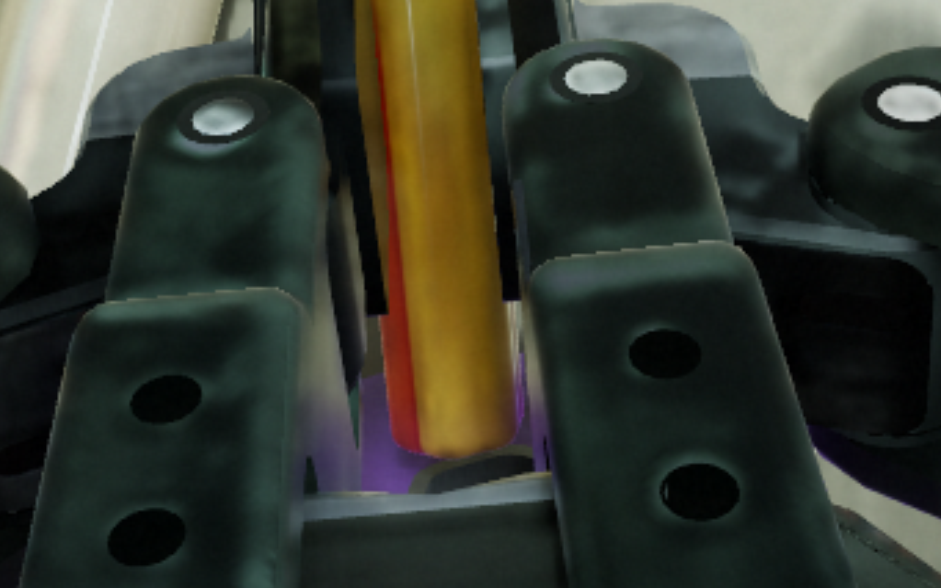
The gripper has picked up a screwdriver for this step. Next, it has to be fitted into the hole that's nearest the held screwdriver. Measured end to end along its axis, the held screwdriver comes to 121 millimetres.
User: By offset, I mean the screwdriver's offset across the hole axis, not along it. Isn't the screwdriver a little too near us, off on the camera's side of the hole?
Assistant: No
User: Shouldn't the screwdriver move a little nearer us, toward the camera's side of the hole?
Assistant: Yes
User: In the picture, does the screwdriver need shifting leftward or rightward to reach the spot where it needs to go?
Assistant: It needs shifting rightward.
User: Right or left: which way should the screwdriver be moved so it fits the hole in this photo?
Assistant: right
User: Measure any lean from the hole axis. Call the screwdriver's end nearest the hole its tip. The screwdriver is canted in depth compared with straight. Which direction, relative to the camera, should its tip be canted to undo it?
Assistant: Away from the camera
